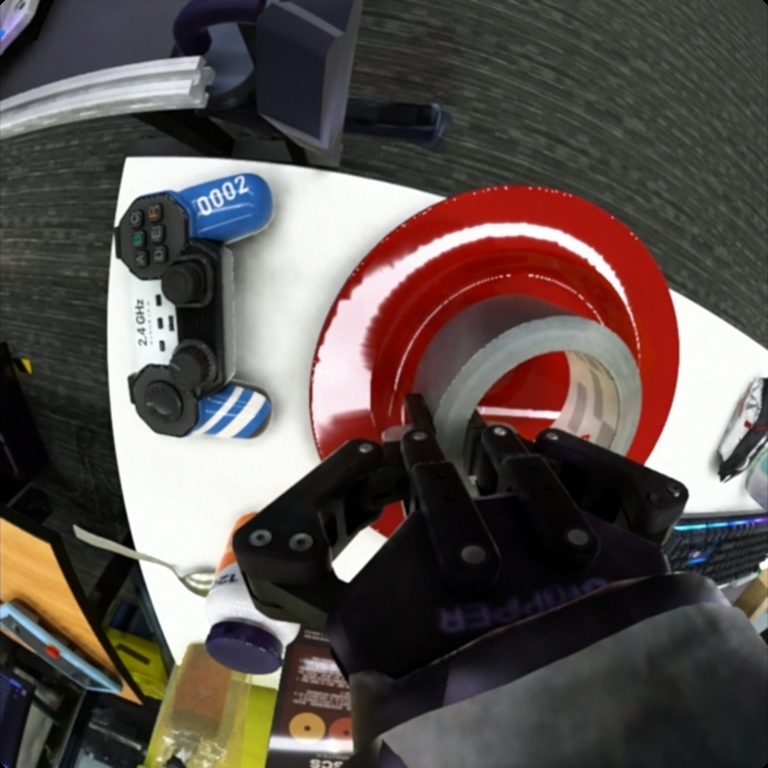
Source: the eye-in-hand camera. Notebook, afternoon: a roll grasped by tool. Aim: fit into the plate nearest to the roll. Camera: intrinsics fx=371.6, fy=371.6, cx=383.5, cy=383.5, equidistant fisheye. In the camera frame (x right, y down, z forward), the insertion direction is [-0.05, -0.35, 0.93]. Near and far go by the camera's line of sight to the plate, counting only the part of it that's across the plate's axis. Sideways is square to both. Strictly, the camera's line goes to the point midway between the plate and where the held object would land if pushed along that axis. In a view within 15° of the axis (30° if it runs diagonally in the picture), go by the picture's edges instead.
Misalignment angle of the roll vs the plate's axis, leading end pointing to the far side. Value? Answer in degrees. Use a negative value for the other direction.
-1
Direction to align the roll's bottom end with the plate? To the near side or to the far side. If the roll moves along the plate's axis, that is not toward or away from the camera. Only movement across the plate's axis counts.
Far side
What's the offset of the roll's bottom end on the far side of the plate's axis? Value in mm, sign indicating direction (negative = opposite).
-31.2
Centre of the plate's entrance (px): (525, 411)
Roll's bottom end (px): (509, 391)
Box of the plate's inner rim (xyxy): [317, 199, 672, 556]
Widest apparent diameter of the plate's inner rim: 380 px
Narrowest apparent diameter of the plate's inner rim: 332 px
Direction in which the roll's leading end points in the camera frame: [-0.07, -0.37, 0.93]
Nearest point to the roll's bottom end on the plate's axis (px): (539, 426)
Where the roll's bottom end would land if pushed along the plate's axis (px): (496, 378)
